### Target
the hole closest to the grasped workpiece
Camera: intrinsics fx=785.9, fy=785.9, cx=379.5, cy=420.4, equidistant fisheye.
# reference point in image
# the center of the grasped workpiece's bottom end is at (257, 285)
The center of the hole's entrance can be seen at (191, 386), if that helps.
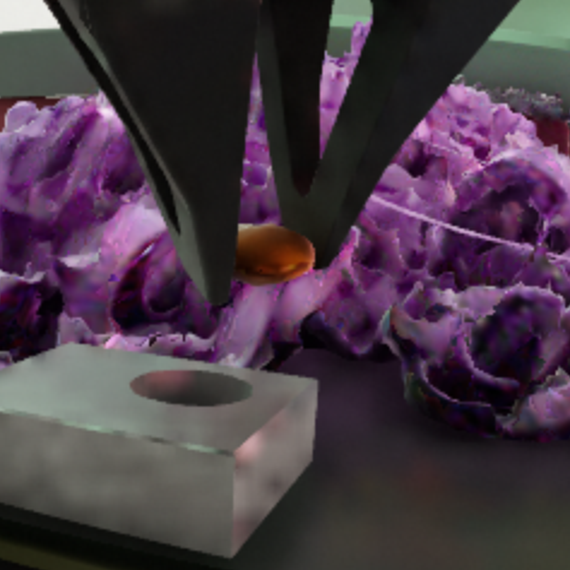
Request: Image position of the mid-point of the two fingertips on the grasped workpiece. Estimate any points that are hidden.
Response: (257, 269)
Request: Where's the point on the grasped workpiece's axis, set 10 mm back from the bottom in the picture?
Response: (260, 235)
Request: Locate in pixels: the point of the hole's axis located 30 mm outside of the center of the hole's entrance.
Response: (199, 222)
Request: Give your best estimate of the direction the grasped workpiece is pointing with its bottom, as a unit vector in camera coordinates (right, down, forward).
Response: [-0.09, 0.93, 0.35]
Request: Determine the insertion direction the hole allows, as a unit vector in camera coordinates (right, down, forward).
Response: [-0.10, 0.94, 0.31]
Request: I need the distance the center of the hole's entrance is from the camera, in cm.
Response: 14.5 cm
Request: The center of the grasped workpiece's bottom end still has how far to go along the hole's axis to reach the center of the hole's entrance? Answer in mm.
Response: 16.9 mm
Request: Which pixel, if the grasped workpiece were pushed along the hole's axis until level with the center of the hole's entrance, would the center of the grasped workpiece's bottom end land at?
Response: (251, 368)
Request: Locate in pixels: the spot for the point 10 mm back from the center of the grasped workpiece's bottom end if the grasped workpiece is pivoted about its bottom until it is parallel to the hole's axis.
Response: (261, 235)
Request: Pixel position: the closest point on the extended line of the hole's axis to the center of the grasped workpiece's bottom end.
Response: (195, 295)
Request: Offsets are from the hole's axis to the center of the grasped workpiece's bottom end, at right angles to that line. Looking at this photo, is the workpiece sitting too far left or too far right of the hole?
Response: It's sitting too far right.
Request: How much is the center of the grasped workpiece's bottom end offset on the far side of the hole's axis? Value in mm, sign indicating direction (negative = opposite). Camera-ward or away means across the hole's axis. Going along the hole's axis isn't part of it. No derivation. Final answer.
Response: 14.5
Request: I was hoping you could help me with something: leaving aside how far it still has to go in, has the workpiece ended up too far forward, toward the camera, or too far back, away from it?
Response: back
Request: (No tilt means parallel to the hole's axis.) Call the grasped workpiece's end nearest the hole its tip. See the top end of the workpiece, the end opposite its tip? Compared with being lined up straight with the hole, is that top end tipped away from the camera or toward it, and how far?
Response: Toward the camera, 2.0 degrees.
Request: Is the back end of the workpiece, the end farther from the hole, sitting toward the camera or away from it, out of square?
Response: Toward the camera
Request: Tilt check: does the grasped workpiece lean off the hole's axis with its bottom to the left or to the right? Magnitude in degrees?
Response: 1.4° right
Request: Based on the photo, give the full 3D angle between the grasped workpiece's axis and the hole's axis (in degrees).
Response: 2.4
